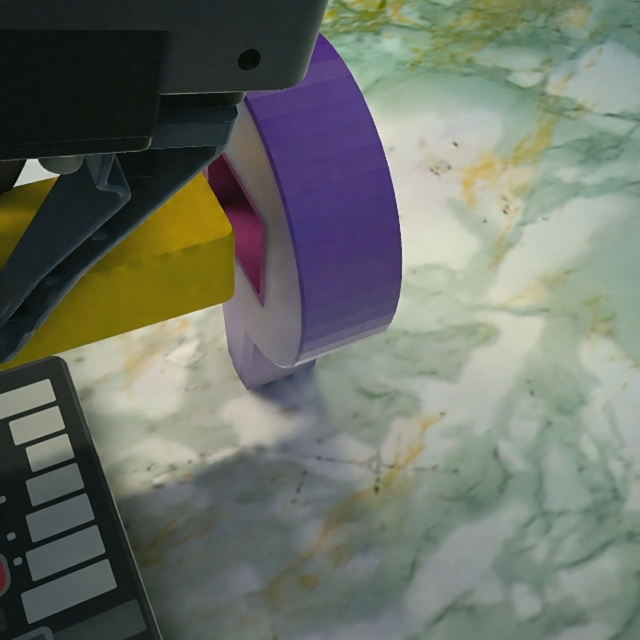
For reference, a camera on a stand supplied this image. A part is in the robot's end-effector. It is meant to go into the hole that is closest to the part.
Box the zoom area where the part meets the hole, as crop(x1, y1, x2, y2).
crop(0, 80, 310, 390)
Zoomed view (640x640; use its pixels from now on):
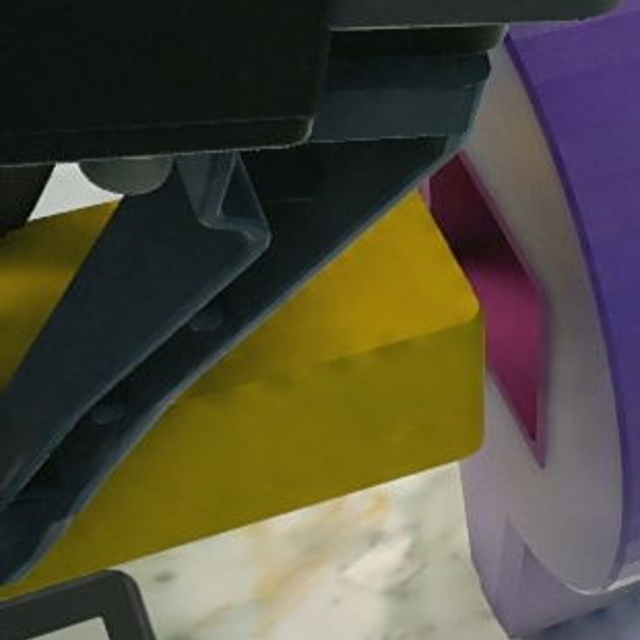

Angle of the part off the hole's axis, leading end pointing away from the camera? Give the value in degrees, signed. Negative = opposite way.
+0.6

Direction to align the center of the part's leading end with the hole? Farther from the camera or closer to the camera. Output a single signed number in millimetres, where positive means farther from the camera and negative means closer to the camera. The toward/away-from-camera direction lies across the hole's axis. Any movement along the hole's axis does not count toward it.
+4.7

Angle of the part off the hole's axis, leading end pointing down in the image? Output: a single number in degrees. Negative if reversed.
+0.9

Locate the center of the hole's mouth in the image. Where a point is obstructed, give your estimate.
(480, 273)

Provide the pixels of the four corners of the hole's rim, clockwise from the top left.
(424, 96), (539, 295), (536, 448), (432, 256)

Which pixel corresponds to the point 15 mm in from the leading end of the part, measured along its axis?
(305, 330)

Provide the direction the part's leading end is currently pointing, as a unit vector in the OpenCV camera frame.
[0.90, -0.29, 0.32]

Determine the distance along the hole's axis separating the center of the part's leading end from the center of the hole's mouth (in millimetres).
6.1

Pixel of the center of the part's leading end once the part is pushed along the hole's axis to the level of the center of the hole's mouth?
(493, 278)
